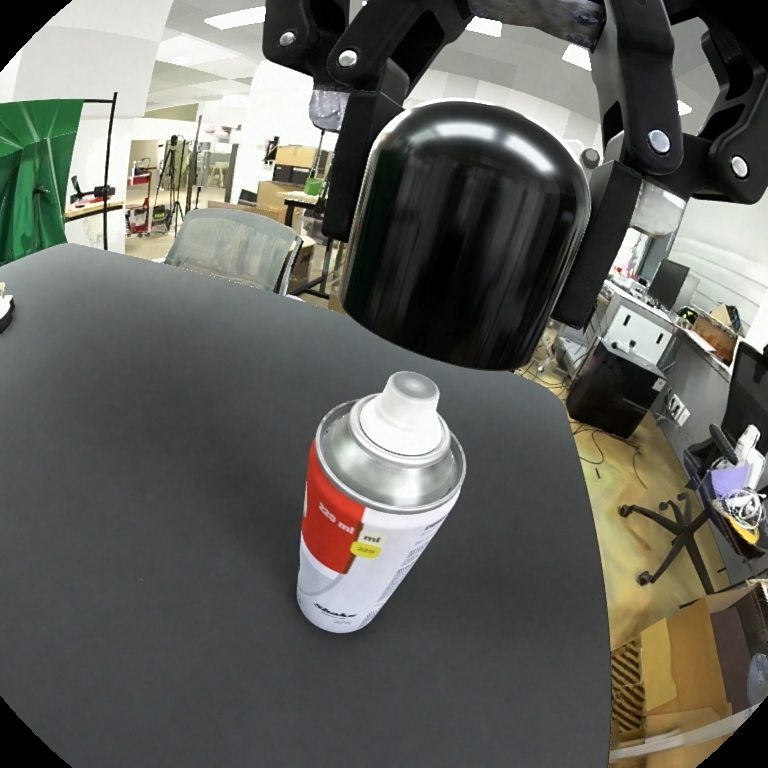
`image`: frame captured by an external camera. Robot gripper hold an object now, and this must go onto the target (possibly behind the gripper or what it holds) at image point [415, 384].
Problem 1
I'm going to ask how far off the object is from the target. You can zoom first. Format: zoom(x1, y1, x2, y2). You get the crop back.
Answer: zoom(290, 110, 670, 490)
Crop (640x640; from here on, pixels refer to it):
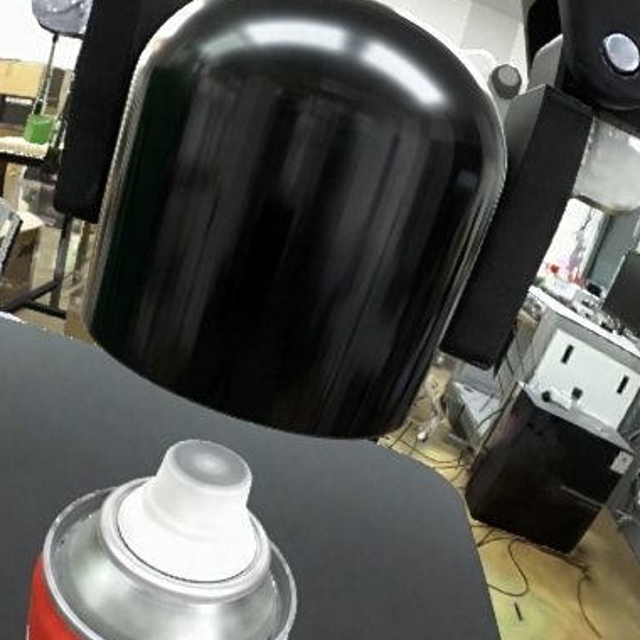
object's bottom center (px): [250, 344]
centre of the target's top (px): [210, 462]
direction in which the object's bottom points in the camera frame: [-0.23, 0.81, 0.54]
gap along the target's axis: 21 mm
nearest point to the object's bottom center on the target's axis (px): [248, 350]
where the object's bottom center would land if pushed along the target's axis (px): [213, 454]
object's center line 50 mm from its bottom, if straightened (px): [347, 28]

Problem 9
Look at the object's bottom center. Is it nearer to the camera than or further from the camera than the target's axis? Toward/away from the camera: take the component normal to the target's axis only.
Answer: further

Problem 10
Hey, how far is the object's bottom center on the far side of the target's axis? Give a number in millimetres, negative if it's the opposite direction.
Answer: 3
